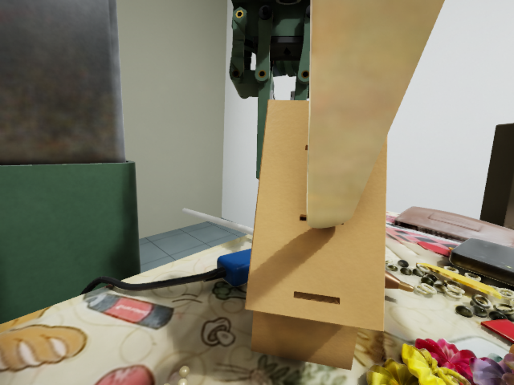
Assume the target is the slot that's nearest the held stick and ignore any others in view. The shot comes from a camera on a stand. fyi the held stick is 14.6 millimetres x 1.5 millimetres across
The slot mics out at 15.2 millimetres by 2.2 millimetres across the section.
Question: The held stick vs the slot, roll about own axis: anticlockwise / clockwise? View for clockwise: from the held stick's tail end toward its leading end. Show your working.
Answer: Across its leading end, its midline runs from (314, 227) to (340, 223)
Matched to the slot, that would run from (314, 224) to (340, 226)
So it's rolled about 15° anticlockwise
Answer: anticlockwise
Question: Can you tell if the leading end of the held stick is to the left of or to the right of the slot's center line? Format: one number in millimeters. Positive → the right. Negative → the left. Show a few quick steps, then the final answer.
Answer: Leading end at (327, 225), slot at (321, 219)
Gap along the axis ≈ 0.2 mm
Pushed straight in, it lands at (327, 225)
Its miss has a component of 5.4 px to the right
Scale that way ≈ 2.9 px/mm
Offset = 5.4 / 2.9 = 1.9 mm
Answer: 1.9
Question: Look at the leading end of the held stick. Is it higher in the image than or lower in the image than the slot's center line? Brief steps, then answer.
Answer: Leading end at (327, 225), slot at (321, 219)
Gap along the axis ≈ 0.2 mm
Pushed straight in, it lands at (327, 225)
Its miss has a component of 6.3 px toward the bottom of the picture
Scale that way ≈ 2.84 px/mm
Offset = 6.3 / 2.84 = 2.2 mm
Answer: lower
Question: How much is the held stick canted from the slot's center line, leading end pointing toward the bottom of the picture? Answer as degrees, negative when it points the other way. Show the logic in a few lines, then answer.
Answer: Leading end at (327, 225)
50 mm back along its center line: (350, 118)
If it were straight, that would be at (380, 211)
The difference has a component of 98.3 px toward the top of the picture
At about 6.06 px/mm, that's 98.3 / 6.06 = 16.2 mm
Its tail end leans asin(16.2 / 50) = 19° that way, so its leading end points toward the bottom of the picture
Answer: 19
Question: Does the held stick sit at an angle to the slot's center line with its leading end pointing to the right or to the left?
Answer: right
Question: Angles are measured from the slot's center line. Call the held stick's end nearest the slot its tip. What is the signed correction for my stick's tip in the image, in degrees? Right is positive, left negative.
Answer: -3°
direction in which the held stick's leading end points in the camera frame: [0.18, 0.49, 0.86]
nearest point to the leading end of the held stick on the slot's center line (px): (321, 219)
